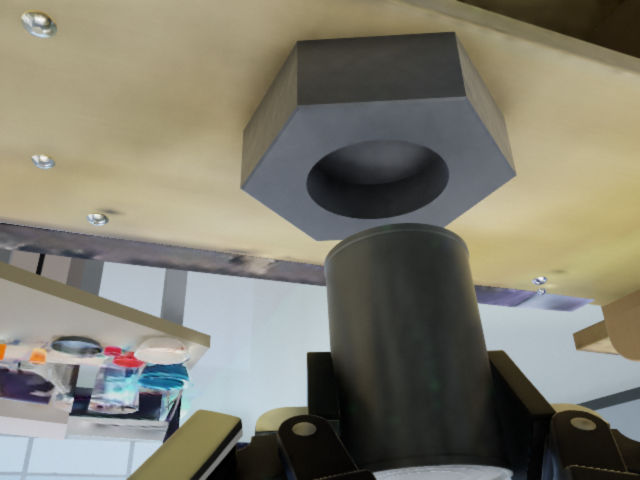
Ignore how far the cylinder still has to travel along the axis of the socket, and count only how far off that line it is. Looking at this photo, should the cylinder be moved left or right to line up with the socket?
It should be moved left.
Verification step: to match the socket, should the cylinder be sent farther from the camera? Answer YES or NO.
NO
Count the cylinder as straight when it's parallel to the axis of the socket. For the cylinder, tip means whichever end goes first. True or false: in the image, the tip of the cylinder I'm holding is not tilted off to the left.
False
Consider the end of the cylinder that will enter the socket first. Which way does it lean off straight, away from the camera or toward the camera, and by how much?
Away from the camera, 3°
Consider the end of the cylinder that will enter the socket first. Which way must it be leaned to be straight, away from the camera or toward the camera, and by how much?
Toward the camera, 3°
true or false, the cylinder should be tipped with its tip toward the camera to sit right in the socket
true
